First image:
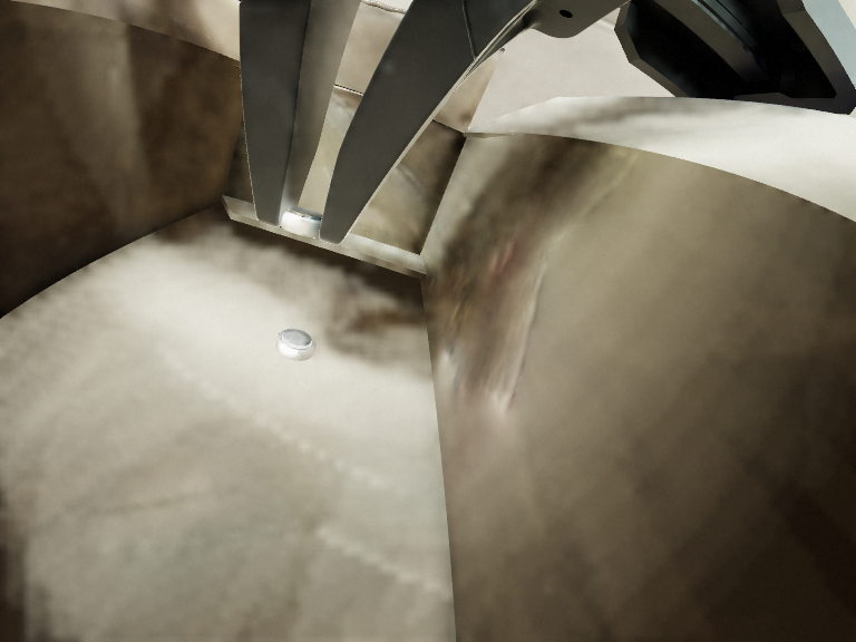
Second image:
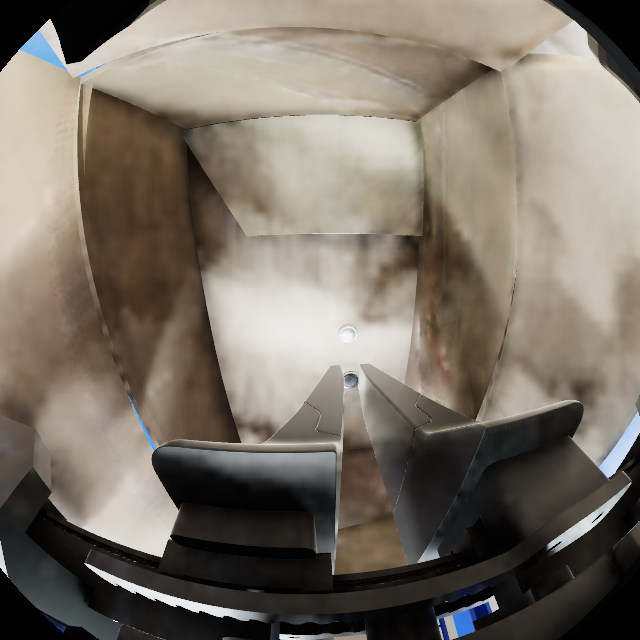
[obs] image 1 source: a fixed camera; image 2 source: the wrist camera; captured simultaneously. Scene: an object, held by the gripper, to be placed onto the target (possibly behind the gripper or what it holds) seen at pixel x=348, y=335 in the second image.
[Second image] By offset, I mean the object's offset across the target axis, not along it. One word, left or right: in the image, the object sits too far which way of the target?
left
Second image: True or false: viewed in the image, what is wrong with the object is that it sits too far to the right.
False
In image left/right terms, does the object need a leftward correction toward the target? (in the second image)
No
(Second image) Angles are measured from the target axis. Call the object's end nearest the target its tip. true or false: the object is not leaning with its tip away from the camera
false
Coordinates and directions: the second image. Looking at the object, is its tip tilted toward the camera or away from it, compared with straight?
away
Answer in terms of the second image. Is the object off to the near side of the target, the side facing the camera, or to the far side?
far
